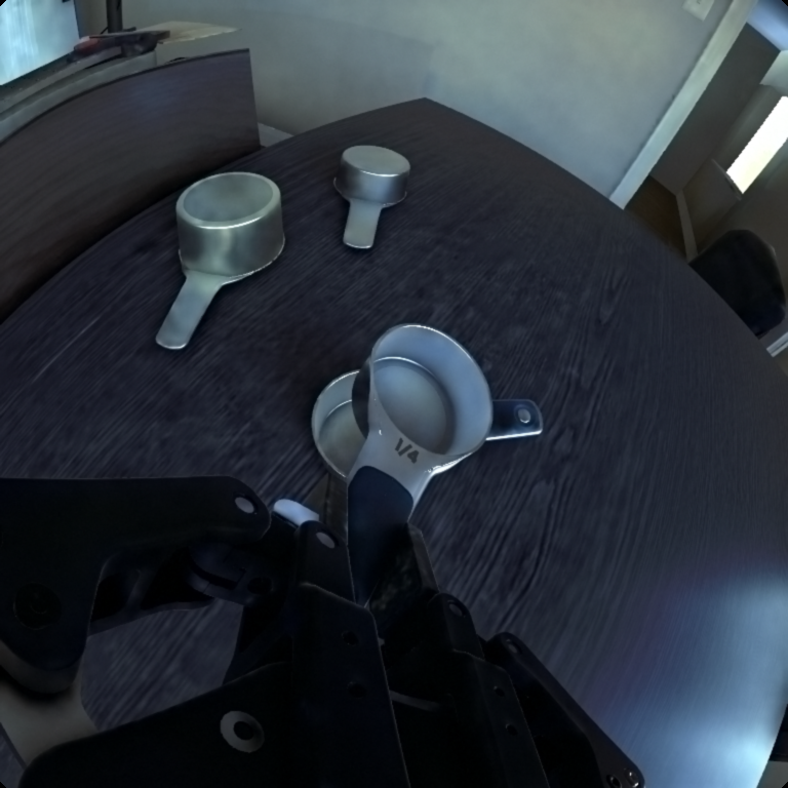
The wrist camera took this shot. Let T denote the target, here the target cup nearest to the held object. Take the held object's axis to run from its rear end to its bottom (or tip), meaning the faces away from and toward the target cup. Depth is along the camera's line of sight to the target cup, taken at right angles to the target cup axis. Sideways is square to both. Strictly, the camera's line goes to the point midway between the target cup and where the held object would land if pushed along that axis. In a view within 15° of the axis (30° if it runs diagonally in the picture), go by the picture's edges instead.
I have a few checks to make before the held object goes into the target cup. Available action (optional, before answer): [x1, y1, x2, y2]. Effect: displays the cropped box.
[270, 310, 510, 550]
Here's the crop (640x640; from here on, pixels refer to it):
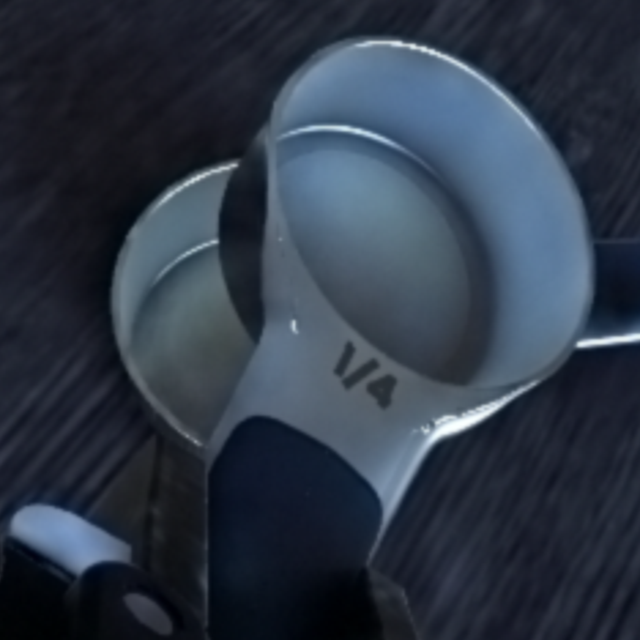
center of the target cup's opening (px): (282, 302)
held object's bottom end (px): (362, 266)
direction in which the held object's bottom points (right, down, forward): [-0.49, 0.41, 0.77]
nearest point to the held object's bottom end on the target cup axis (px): (311, 239)
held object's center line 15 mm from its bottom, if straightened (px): (386, 226)
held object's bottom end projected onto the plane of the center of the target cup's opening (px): (327, 326)

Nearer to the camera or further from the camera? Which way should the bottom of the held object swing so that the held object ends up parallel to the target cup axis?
further

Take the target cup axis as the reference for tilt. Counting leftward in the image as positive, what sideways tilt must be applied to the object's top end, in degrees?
15°

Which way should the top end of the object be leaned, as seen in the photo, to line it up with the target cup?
Left

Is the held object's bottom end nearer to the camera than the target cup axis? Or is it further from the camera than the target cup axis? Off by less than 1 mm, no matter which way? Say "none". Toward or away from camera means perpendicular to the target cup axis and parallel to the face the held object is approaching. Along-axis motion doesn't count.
none
